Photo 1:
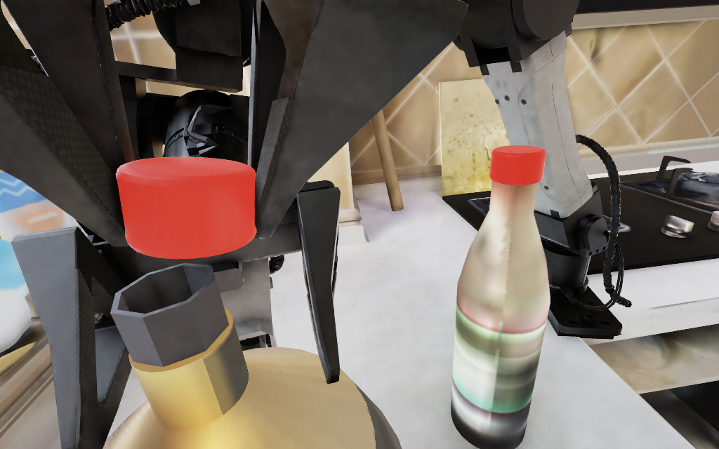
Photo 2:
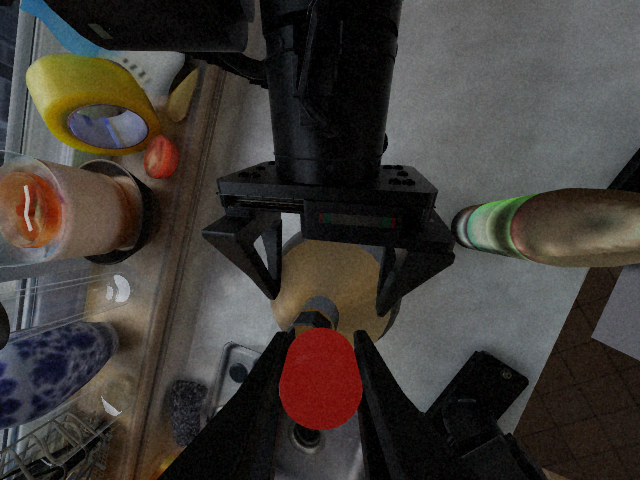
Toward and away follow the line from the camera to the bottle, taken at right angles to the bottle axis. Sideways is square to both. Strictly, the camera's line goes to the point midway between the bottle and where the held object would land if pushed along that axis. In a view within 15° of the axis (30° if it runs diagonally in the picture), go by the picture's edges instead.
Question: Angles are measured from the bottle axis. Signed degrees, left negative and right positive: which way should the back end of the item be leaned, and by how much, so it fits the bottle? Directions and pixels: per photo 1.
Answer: -10°
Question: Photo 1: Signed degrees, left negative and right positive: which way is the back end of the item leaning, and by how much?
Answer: +10°
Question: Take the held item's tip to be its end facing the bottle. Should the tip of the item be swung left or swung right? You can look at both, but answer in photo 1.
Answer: It should be swung right.
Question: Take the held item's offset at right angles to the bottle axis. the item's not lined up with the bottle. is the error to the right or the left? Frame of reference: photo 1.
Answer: to the right
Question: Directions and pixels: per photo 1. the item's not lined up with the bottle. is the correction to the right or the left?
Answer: to the left
